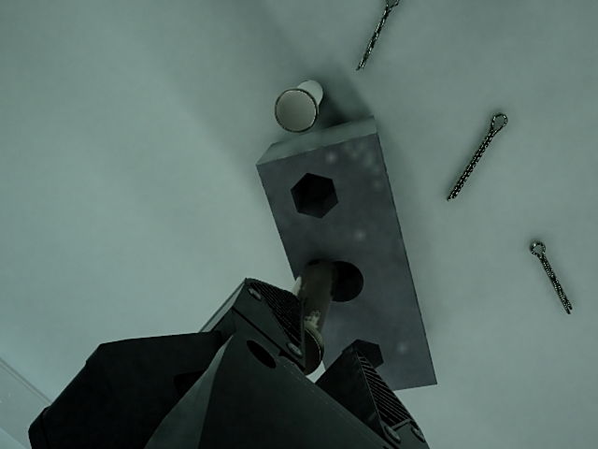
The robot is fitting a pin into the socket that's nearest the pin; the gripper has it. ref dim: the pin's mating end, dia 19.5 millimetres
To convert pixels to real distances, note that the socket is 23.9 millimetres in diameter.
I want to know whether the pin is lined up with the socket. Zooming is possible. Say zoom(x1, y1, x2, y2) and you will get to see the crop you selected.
zoom(250, 200, 410, 360)
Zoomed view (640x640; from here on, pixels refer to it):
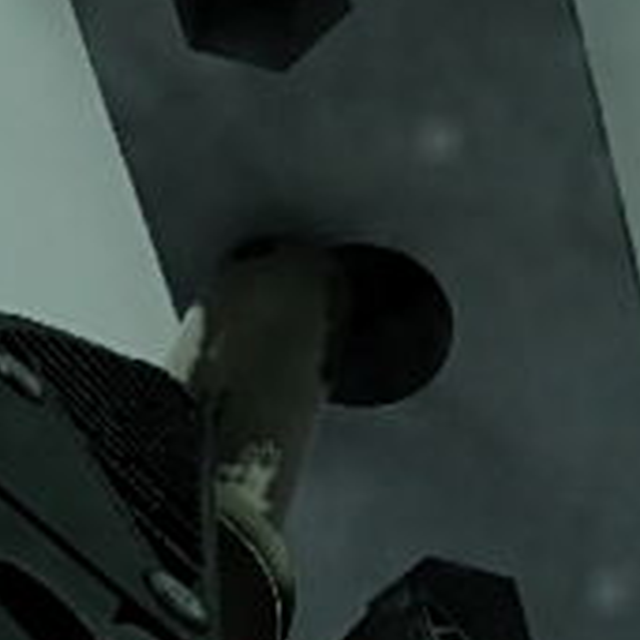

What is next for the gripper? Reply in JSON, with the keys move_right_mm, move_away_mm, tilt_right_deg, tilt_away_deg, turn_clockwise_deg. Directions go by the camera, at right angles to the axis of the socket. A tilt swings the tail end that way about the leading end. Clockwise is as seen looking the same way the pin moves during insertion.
{"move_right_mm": 10.5, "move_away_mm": 3.1, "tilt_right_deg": 7, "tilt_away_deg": 1, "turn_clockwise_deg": 0}
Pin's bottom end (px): [279, 302]
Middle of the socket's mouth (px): [359, 327]
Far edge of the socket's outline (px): [349, 406]
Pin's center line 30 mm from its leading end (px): [228, 420]
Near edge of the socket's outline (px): [369, 244]
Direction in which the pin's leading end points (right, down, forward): [0.23, -0.34, 0.91]
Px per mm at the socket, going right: 7.8
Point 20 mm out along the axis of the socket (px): [353, 410]
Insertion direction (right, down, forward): [0.12, -0.38, 0.92]
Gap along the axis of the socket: 2 mm
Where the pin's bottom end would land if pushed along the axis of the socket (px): [280, 296]
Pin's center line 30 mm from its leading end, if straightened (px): [259, 430]
